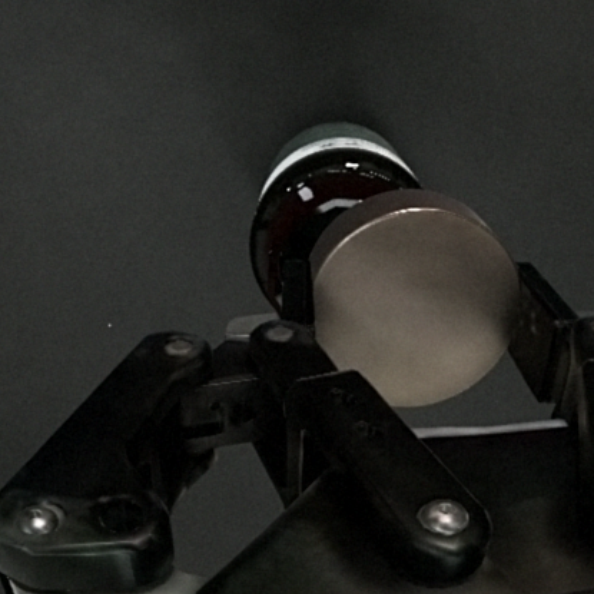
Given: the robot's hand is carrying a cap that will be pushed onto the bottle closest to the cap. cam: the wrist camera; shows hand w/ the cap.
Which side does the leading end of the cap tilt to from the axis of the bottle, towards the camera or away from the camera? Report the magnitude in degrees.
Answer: 3° towards

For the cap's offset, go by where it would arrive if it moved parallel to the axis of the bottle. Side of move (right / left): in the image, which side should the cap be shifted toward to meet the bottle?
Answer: Left
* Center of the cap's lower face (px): (404, 286)
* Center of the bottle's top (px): (350, 280)
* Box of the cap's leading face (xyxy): [303, 188, 500, 372]
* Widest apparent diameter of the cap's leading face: 201 px
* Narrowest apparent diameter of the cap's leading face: 179 px
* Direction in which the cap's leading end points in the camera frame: [0.00, -0.23, 0.97]
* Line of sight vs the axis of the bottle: 21°
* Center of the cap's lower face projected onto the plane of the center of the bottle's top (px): (399, 272)
